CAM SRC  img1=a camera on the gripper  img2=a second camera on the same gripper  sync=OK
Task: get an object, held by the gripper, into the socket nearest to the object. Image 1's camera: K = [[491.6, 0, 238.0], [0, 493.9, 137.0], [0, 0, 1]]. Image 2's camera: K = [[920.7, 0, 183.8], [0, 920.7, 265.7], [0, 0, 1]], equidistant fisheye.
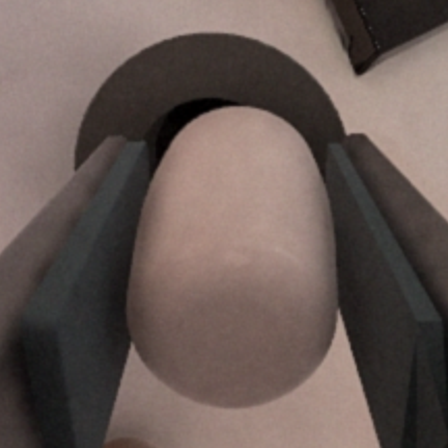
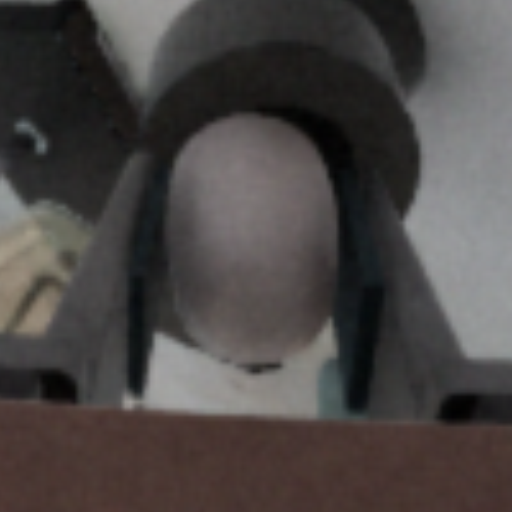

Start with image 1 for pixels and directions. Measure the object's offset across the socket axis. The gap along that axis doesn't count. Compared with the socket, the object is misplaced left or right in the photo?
Right

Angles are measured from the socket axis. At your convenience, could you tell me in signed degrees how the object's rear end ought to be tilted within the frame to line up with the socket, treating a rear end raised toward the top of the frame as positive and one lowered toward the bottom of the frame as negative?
+8°

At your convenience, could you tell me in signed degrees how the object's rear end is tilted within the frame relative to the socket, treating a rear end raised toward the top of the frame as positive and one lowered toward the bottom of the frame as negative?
-8°
